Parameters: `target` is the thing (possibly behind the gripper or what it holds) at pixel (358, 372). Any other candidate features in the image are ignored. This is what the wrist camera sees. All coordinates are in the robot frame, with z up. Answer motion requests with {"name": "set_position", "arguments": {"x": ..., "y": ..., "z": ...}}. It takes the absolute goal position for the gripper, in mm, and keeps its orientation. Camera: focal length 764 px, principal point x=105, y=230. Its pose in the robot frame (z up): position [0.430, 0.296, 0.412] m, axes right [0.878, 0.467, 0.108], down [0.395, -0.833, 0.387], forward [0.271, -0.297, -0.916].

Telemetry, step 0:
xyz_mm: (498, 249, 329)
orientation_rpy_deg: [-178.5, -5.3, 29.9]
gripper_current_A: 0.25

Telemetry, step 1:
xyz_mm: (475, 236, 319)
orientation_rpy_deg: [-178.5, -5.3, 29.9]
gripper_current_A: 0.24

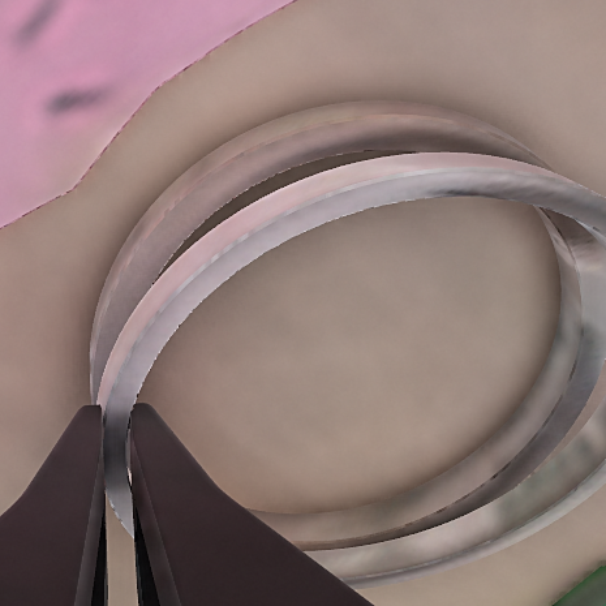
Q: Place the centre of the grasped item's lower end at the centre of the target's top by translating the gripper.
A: {"name": "set_position", "arguments": {"x": 476, "y": 237, "z": 312}}
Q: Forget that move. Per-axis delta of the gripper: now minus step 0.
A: (-23, -13, -10)
